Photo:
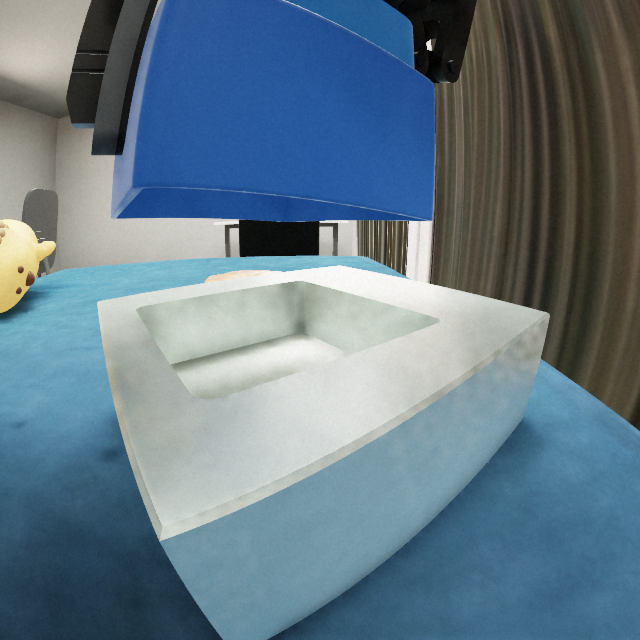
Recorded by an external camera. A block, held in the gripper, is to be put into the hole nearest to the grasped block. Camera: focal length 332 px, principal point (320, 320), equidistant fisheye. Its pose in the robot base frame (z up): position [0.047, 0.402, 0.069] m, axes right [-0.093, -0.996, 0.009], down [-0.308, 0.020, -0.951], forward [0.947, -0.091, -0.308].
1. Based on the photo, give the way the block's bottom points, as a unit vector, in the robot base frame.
[-0.07, 0.05, -1.00]
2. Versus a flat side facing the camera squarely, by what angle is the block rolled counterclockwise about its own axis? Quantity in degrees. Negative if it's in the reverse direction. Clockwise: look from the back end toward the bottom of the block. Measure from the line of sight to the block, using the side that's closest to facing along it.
26
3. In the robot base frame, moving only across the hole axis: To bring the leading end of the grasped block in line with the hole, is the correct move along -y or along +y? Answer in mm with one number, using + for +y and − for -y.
-5.1
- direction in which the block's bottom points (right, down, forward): [-0.05, 0.97, 0.23]
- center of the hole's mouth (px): (273, 313)
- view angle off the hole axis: 73°
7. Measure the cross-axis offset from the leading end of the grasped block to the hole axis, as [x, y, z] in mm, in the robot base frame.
[3.9, -5.1, 0.0]
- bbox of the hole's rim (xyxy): [134, 280, 445, 404]
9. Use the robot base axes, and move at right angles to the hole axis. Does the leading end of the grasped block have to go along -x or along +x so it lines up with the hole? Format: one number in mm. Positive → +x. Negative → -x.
3.9
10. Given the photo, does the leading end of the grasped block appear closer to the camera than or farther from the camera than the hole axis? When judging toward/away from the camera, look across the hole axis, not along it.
closer
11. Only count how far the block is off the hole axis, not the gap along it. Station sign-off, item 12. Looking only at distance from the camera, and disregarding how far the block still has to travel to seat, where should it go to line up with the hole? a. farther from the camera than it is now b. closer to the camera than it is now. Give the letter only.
a
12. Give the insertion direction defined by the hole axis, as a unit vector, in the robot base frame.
[0.00, 0.00, -1.00]
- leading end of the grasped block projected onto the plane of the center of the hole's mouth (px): (253, 317)
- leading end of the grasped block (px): (250, 211)
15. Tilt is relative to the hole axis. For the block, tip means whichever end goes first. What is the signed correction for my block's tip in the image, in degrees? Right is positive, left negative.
3°
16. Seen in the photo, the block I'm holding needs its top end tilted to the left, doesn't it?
Yes
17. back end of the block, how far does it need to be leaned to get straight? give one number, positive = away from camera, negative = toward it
-4°
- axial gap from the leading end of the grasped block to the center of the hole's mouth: 27.6 mm
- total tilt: 5°
